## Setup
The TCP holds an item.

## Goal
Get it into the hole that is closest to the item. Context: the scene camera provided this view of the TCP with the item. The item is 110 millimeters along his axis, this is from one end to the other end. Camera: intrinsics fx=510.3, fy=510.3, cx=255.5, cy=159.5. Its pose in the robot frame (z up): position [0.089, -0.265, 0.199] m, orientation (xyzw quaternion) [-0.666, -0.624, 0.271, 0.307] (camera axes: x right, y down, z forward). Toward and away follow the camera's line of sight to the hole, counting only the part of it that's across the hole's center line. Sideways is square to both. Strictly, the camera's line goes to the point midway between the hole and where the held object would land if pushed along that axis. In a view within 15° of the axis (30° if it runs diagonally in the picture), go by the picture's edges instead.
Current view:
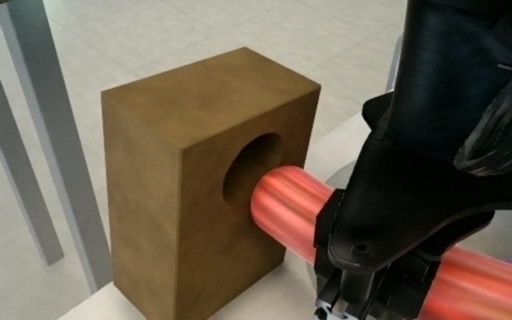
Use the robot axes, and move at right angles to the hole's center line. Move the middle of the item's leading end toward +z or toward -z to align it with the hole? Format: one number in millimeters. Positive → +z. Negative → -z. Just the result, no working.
10
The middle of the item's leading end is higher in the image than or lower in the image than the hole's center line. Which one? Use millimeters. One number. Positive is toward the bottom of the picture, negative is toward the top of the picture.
5
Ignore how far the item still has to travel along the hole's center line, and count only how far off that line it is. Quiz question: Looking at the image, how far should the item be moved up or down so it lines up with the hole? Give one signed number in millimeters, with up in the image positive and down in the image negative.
+5 mm
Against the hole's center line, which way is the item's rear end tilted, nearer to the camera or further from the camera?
Further
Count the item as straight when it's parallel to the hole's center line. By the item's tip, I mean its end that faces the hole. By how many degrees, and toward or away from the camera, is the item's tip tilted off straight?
9 degrees, toward the camera.
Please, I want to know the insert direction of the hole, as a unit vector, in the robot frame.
[-0.74, -0.67, 0.00]
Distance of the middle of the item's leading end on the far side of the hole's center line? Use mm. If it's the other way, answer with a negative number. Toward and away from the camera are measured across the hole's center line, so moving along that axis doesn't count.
9
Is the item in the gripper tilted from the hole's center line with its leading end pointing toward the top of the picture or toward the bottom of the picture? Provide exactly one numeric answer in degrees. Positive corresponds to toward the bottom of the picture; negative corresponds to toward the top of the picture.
10
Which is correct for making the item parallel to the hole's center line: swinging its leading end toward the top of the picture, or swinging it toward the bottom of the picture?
Up
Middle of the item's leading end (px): (256, 190)
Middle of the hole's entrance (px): (253, 170)
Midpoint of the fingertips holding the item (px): (381, 275)
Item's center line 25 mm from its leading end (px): (317, 217)
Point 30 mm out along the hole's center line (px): (320, 214)
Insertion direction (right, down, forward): [-0.72, -0.47, 0.51]
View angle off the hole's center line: 60 deg
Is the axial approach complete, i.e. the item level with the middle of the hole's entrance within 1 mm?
Yes
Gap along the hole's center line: 1 mm
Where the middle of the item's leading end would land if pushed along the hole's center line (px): (255, 189)
